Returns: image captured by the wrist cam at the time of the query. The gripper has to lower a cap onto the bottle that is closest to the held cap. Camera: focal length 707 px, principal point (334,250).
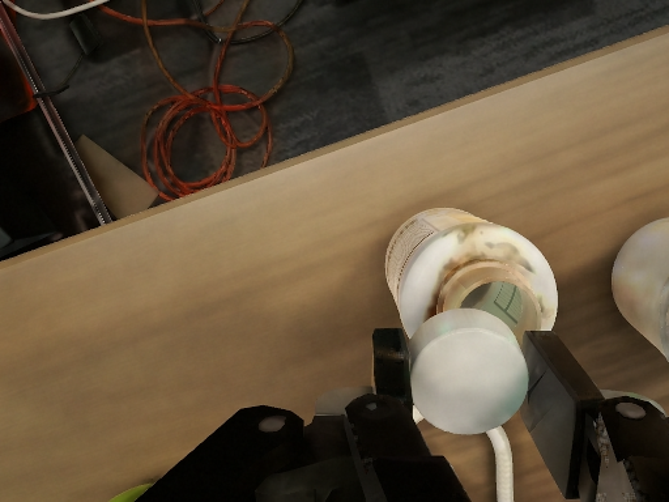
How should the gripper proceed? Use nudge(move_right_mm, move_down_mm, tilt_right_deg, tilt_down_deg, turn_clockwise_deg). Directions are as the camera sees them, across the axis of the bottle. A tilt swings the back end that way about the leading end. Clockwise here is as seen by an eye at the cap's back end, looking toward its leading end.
nudge(8.7, -8.9, 1, -10, 0)

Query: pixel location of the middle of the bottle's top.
(497,320)

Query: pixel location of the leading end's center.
(461,360)

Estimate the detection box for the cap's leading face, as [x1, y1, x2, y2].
[404, 307, 519, 411]

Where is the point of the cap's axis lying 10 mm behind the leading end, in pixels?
(468,381)

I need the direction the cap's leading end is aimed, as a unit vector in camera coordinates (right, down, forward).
[0.03, -0.30, 0.95]

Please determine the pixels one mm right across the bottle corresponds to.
4.2

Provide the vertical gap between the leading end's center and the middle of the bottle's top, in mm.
3.2 mm

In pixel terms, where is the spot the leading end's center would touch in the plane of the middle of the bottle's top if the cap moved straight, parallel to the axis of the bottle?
(459,357)
